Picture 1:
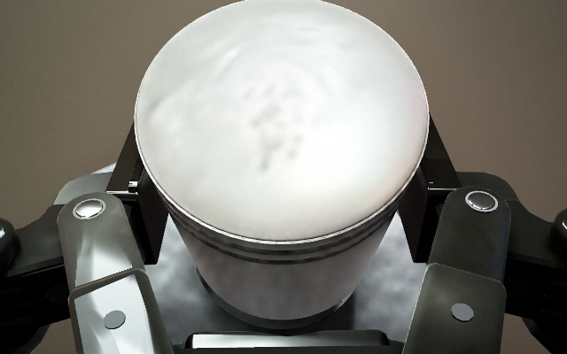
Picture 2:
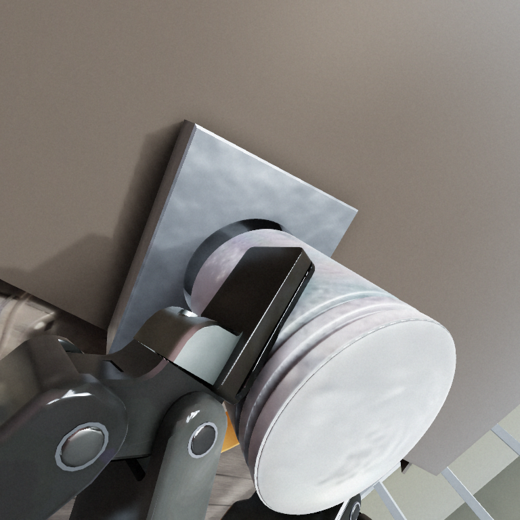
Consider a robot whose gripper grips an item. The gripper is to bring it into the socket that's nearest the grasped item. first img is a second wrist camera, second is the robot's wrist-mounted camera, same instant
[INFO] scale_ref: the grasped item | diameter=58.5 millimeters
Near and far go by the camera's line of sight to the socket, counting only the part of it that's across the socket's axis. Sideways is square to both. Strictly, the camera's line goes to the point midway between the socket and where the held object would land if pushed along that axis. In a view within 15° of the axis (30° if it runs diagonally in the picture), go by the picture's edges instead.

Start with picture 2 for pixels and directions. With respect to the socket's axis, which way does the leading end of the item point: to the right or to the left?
Left

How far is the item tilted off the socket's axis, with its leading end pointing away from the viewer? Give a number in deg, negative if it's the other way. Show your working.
Leading end at (258,293)
50 mm back along its center line: (325,373)
If it were straight, that would be at (321,386)
The difference has a component of 8.0 px toward the viewer
At about 1.74 px/mm, that's 8.0 / 1.74 = 4.6 mm
Its back end leans asin(4.6 / 50) = 5° that way, so its leading end points away from the viewer
Final answer: 5
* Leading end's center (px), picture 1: (282,225)
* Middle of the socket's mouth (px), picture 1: (280,237)
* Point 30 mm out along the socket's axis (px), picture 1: (288,209)
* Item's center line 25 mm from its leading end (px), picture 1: (282,192)
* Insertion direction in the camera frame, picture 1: [-0.08, 0.38, 0.92]
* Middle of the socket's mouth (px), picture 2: (247,278)
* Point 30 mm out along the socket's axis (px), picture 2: (274,317)
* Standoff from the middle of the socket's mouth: 13.4 mm
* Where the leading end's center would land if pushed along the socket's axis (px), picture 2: (247,277)
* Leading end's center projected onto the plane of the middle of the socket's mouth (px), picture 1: (279,237)

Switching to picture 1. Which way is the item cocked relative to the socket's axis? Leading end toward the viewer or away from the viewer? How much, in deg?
2 deg toward

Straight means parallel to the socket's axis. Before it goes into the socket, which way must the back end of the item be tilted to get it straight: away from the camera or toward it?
The back end must be tilted 2° toward the camera.
